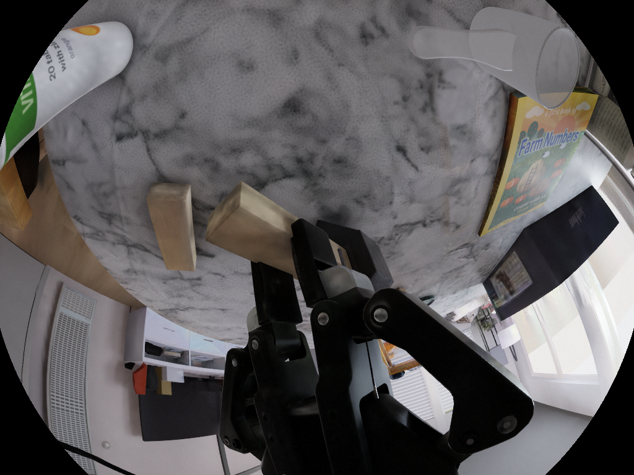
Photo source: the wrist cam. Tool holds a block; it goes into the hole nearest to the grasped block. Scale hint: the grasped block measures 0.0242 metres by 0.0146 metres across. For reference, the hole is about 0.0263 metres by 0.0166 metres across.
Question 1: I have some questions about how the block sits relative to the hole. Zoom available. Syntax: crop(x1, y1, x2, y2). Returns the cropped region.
crop(170, 140, 400, 370)
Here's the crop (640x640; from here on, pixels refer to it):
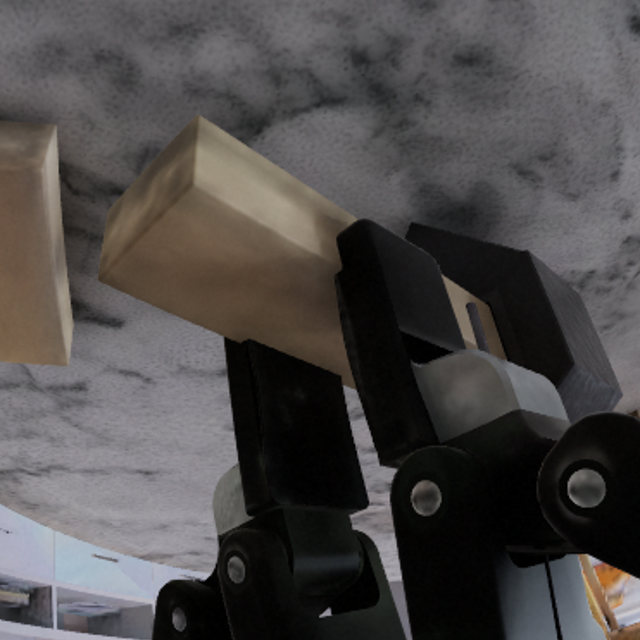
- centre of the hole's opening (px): (451, 360)
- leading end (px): (452, 360)
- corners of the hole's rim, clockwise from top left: (398, 355), (489, 300), (511, 364), (414, 417)
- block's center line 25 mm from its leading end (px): (375, 321)
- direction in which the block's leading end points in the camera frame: [0.62, 0.39, 0.68]
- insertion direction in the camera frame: [0.61, 0.38, 0.70]
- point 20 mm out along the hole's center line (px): (394, 332)
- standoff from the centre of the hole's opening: 0.0035 m
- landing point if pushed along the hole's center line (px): (461, 364)
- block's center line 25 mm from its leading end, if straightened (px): (376, 323)

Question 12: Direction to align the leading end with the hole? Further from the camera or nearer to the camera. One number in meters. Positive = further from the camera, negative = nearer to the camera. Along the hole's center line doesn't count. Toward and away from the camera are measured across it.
0.0030

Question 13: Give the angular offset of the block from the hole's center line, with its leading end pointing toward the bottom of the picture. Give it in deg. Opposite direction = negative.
1

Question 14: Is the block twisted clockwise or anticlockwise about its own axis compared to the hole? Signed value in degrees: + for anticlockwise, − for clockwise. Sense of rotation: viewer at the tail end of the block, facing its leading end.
0
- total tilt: 1°
